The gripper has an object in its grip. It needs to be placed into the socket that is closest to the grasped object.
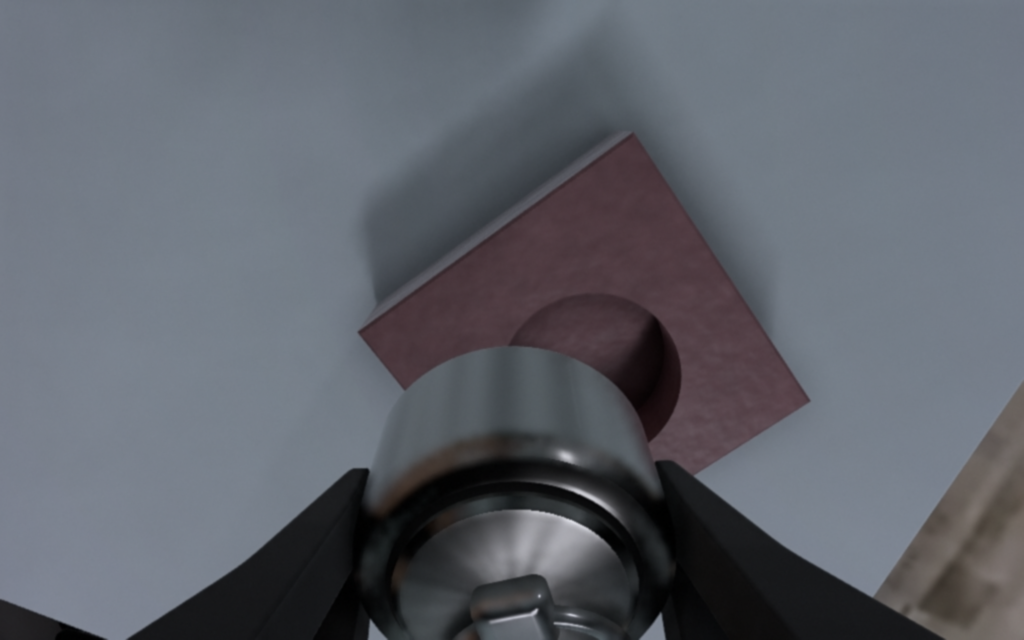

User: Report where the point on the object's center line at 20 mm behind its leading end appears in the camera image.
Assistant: [514, 549]

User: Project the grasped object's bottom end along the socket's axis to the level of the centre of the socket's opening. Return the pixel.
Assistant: [510, 352]

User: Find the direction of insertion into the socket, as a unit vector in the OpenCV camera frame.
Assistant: [-0.01, -0.26, 0.97]

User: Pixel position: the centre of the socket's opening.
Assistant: [590, 381]

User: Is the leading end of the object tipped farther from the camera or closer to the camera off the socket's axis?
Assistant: Closer

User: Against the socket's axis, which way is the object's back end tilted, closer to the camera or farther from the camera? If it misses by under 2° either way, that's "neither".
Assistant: Farther

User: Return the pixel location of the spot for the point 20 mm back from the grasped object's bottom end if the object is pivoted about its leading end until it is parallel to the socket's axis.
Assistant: [513, 529]

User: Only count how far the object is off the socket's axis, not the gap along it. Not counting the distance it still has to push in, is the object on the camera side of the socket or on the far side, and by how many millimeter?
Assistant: On the camera side, 11.2 mm.

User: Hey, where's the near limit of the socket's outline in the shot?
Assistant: [576, 294]

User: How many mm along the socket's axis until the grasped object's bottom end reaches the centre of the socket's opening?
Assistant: 61.8 mm

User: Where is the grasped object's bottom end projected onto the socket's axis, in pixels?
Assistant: [631, 506]

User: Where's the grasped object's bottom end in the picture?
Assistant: [512, 464]

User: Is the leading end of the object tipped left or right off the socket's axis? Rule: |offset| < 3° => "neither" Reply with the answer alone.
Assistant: neither

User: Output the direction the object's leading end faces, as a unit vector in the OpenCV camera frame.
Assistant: [-0.01, -0.41, 0.91]

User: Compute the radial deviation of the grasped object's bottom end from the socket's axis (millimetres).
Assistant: 21.3
